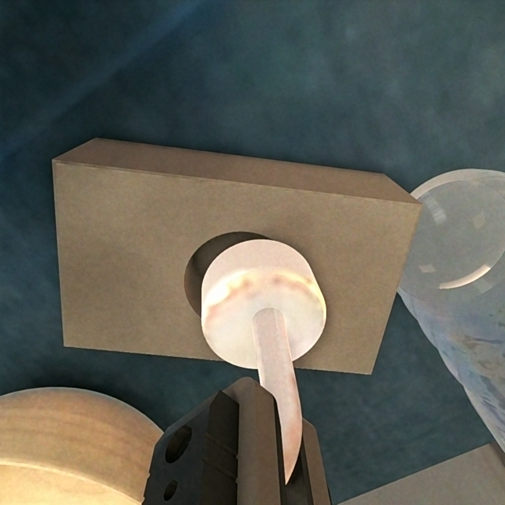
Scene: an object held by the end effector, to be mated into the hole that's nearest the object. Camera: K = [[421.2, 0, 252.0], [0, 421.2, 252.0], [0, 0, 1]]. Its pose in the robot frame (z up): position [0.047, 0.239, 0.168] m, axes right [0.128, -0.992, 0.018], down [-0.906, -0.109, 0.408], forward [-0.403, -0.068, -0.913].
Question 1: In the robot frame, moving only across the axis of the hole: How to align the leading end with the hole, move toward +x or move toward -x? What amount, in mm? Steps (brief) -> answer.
Move to the right ≈ -4.6 mm, along [0.15, -0.99, 0.00]
Move further from the camera ≈ 0.6 mm, along [-0.99, -0.15, 0.00]
x: -4.6 × 0.15 + 0.6 × -0.99 = -1.3 mm
Answer: -x, 1.3 mm
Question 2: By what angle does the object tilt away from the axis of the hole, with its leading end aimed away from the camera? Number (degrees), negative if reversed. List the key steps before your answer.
If it were straight, the object would be seen about 29° from end-on
It's seen about 34° from end-on
Its back end leans 34 - 29 = 5° further from the camera, so its leading end points nearer to the camera
Answer: -5
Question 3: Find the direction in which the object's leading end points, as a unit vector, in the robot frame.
[0.07, 0.09, -0.99]
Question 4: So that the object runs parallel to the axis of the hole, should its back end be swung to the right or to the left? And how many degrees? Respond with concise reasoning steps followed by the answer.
Leading end at (257, 286)
50 mm back along its center line: (288, 443)
If it were straight, that would be at (266, 428)
The difference has a component of 22.0 px to the right
At about 5.8 px/mm, that's 22.0 / 5.8 = 3.8 mm
Its back end leans asin(3.8 / 50) = 4° that way, so its leading end points to the left
Answer: Left, 4°
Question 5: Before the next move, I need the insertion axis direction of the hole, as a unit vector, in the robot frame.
[0.00, 0.00, -1.00]
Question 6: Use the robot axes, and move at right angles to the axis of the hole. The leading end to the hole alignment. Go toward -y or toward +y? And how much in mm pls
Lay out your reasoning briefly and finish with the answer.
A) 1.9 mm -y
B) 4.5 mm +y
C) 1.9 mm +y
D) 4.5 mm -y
Move to the right ≈ -4.6 mm, along [0.15, -0.99, 0.00]
Move further from the camera ≈ 0.6 mm, along [-0.99, -0.15, 0.00]
y: -4.6 × -0.99 + 0.6 × -0.15 = 4.5 mm
Answer: B
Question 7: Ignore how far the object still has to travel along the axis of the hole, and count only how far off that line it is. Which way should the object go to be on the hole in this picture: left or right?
left
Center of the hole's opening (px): (241, 284)
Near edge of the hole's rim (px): (239, 231)
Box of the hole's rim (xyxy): [183, 231, 297, 332]
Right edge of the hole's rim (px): (298, 283)
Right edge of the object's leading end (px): (311, 282)
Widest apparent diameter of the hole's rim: 114 px
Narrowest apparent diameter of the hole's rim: 100 px
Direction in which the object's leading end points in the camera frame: [-0.10, -0.48, 0.87]
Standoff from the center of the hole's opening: 2.4 mm
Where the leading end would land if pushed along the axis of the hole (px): (257, 282)
